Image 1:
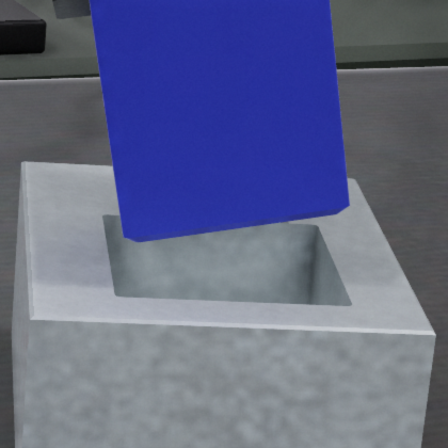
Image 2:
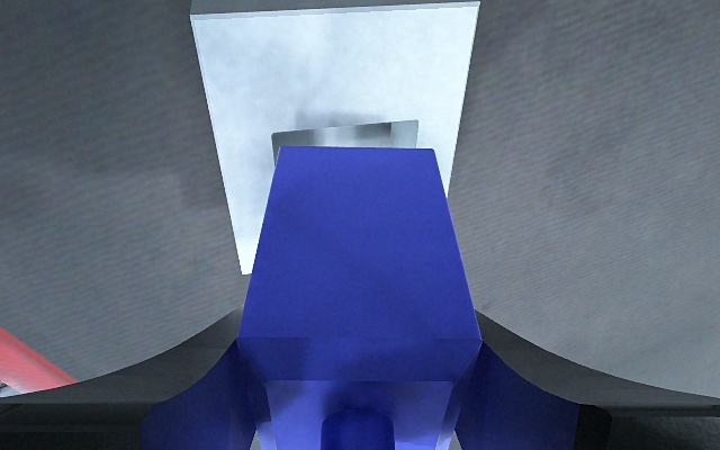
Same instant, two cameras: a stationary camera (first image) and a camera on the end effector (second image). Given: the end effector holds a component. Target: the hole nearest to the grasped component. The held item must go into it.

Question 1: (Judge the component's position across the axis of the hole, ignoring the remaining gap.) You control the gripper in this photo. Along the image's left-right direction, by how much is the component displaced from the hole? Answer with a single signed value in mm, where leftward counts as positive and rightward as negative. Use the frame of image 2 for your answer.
-1 mm

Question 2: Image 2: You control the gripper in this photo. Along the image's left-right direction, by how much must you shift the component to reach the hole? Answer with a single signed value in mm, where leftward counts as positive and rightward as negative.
+1 mm

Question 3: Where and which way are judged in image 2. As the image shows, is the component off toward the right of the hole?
Yes

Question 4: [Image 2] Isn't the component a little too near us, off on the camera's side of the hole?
Yes

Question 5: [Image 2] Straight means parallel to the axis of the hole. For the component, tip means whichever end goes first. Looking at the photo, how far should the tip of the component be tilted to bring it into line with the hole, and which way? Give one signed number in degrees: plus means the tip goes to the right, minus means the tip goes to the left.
-11°

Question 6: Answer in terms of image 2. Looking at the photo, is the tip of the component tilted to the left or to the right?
To the right.

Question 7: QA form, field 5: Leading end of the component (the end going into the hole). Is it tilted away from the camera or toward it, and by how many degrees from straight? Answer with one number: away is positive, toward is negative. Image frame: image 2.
3°

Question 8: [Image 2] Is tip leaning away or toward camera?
away

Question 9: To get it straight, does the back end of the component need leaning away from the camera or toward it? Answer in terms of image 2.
Away from the camera
